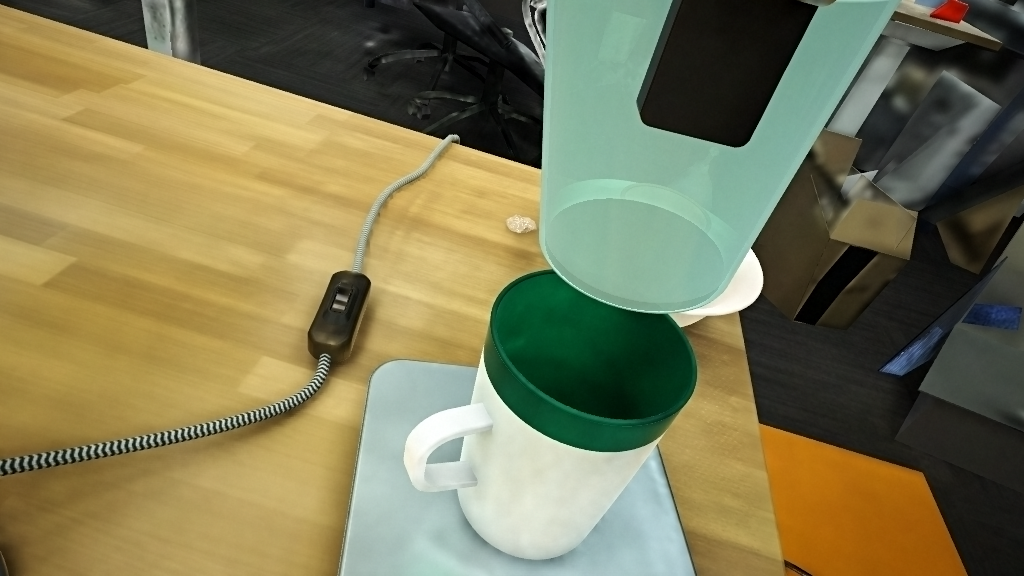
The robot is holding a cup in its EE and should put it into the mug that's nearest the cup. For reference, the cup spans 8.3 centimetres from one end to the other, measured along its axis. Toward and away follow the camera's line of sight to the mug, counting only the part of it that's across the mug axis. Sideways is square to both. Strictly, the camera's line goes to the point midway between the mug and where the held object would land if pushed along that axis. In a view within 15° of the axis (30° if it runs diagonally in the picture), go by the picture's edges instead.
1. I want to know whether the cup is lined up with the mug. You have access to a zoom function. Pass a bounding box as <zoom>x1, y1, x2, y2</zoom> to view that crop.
<zoom>420, 50, 830, 460</zoom>
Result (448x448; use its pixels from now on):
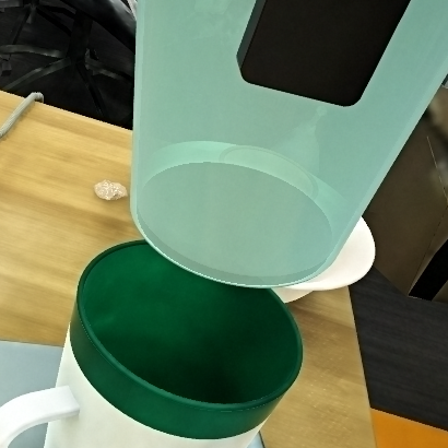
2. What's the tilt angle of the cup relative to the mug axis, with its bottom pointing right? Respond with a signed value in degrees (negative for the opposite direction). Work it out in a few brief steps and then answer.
Bottom at (232, 221)
30 mm back along its center line: (260, 125)
If it were straight, that would be at (274, 127)
The difference has a component of 14.1 px left
At about 4.0 px/mm, that's 14.1 / 4.0 = 3.5 mm
Its back end leans asin(3.5 / 30) = 7° that way, so its bottom points right
Answer: 7
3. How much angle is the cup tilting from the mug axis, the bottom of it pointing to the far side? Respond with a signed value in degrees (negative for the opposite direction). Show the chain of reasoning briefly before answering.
If it were straight, the cup would be seen about 59° from end-on
It's seen about 56° from end-on
Its back end leans 59 - 56 = 3° to the near side, so its bottom points to the far side
Answer: 3
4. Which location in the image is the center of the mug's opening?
(191, 312)
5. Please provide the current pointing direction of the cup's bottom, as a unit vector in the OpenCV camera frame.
[-0.10, 0.77, 0.63]
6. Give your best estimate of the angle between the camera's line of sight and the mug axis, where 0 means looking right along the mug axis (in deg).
50 deg
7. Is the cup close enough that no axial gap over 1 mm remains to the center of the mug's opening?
no
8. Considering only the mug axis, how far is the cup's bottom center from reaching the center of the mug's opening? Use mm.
37.3 mm
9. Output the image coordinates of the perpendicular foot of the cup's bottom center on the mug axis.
(232, 219)
